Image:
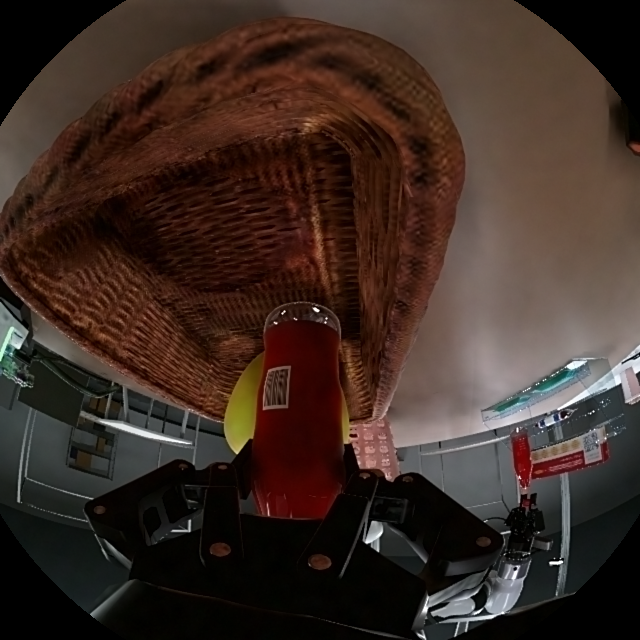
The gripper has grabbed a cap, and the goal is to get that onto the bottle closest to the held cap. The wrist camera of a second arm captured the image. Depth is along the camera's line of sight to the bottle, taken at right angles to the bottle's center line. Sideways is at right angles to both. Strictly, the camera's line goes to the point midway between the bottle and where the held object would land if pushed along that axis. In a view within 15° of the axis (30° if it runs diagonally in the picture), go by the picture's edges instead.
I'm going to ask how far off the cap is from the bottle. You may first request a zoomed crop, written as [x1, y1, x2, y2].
[470, 440, 570, 540]
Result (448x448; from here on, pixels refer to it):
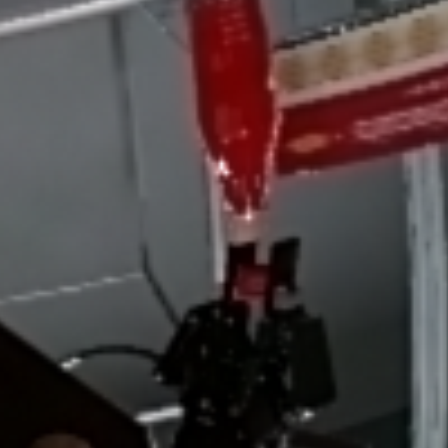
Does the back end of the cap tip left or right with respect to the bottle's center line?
Left
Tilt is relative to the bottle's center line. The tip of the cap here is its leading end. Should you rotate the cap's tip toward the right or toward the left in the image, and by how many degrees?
Toward the left, 15°
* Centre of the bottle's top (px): [248, 238]
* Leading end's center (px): [260, 266]
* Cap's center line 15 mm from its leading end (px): [255, 291]
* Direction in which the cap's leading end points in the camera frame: [0.23, -0.88, 0.42]
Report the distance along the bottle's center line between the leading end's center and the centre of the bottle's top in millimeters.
Hard to tell from this far: probably 0 to 44 mm. A closer look would help.
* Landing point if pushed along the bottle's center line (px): [259, 237]
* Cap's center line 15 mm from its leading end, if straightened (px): [261, 290]
